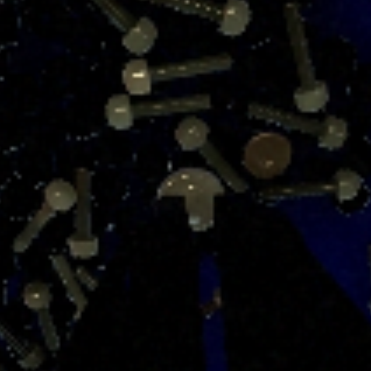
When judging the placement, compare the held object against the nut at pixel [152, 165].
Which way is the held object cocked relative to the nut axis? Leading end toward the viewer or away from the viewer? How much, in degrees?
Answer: Unclear from this view: probably between 20° toward and 12° away. I'd look again from closer, or from another side.

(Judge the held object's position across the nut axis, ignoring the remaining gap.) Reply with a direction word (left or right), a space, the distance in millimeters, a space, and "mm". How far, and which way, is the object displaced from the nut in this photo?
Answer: right 6.3 mm

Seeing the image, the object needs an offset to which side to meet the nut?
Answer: The left

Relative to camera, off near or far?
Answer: Near

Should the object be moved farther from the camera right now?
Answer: Yes
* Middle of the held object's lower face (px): [190, 198]
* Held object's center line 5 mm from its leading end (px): [192, 212]
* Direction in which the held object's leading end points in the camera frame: [-0.02, -0.59, 0.81]
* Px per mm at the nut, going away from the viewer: 4.5
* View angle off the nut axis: 24°
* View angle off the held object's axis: 29°
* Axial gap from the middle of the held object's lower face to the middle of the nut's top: 25.7 mm
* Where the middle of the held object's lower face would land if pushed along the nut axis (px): [180, 141]
